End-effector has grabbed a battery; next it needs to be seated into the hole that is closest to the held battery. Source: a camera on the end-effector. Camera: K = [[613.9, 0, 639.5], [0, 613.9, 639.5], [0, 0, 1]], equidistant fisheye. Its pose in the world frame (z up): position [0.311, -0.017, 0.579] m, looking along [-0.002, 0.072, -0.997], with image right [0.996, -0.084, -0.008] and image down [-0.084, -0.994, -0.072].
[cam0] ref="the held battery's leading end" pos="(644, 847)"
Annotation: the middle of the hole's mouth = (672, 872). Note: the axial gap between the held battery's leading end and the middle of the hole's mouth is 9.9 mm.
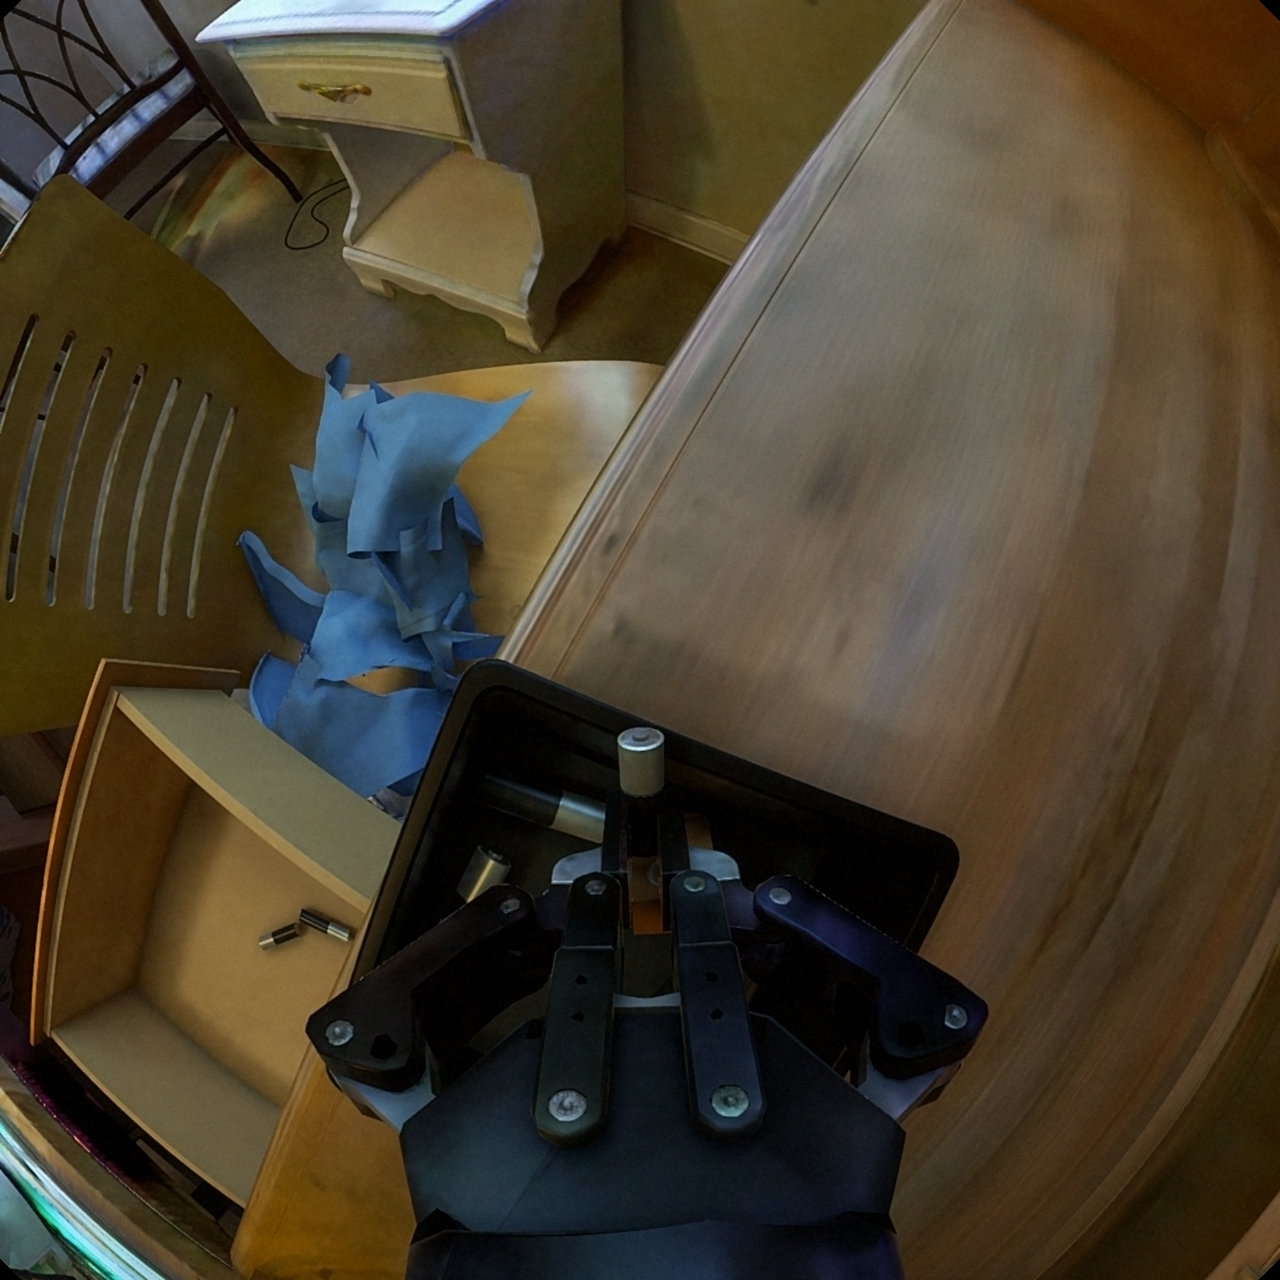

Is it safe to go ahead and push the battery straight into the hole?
Not yet. Shift the battery 8.4 mm right and 2.3 mm closer to the camera. Then slide it straight in.

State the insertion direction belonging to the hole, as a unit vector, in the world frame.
[-0.04, -0.83, -0.56]

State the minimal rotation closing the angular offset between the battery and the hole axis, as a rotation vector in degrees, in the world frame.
[1, 0, 0]

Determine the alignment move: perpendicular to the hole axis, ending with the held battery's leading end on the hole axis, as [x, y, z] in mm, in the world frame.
[8.3, -1.8, 2.0]

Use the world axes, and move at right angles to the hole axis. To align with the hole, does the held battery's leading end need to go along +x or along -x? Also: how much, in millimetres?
8.3 mm +x
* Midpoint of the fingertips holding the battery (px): (643, 816)
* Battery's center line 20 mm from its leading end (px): (643, 800)
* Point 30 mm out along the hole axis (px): (673, 805)
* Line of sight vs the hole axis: 38°
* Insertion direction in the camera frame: [0.03, 0.87, 0.50]
